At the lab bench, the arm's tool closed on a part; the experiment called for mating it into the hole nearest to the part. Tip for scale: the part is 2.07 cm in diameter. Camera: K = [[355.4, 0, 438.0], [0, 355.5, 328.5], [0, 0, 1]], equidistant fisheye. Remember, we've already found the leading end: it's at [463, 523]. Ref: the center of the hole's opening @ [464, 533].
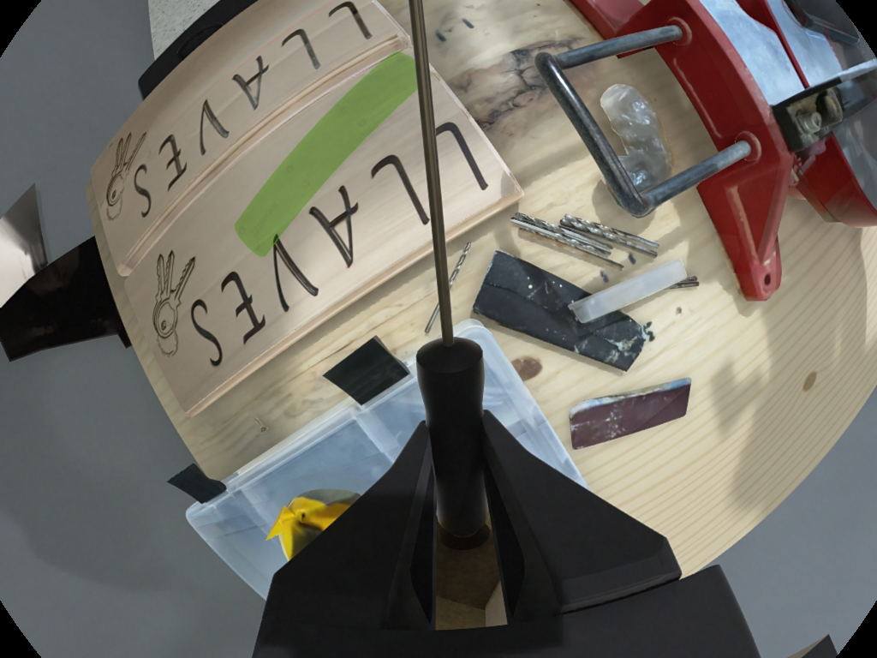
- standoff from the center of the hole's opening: 4.2 mm
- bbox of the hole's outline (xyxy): [438, 517, 490, 550]
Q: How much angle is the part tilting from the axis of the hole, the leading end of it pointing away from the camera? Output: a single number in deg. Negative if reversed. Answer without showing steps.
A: +19
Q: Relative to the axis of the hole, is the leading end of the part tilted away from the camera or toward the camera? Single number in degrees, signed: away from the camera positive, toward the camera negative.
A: +19
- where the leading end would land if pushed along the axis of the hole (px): [464, 530]
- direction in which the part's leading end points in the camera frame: [0.09, 0.88, 0.47]
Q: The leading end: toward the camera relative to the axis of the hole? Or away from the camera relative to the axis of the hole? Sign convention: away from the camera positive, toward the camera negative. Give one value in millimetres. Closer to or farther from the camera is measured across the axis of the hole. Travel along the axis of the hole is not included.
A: +1.6
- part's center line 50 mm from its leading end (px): [457, 448]
